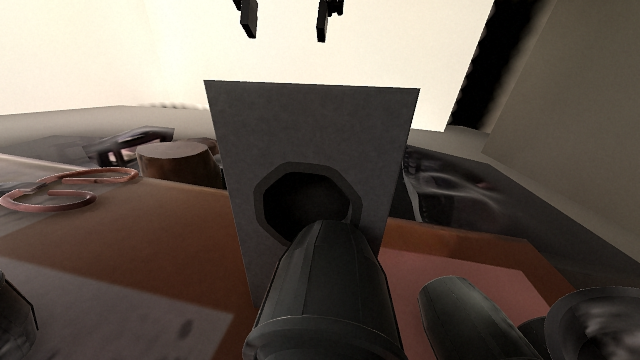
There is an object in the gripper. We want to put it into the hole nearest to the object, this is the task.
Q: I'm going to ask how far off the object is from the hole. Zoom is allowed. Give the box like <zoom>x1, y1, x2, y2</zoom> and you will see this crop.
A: <zoom>190, 90, 460, 360</zoom>
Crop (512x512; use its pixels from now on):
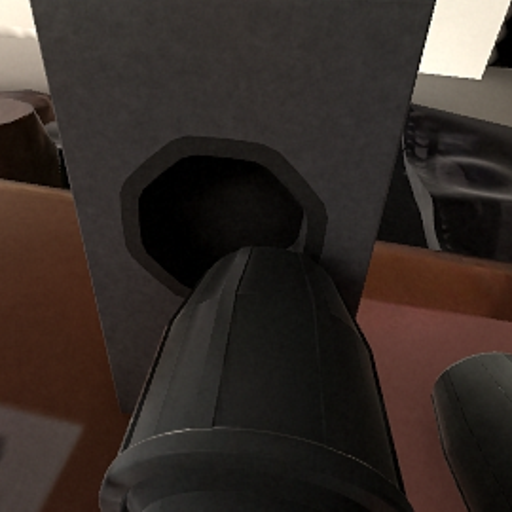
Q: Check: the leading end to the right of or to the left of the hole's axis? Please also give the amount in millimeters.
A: right, 14 mm
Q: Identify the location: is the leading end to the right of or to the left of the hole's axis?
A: right
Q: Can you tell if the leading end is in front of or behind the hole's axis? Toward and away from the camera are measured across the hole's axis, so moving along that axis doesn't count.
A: behind
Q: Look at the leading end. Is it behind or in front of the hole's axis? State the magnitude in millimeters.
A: behind, 16 mm
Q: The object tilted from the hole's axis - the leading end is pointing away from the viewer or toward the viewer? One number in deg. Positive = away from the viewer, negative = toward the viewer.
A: -1
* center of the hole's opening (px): (220, 232)
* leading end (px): (268, 295)
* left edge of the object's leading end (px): (203, 283)
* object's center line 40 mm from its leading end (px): (256, 486)
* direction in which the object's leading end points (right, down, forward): [0.11, -0.46, 0.88]
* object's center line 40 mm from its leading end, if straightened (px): (255, 484)
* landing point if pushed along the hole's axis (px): (269, 290)
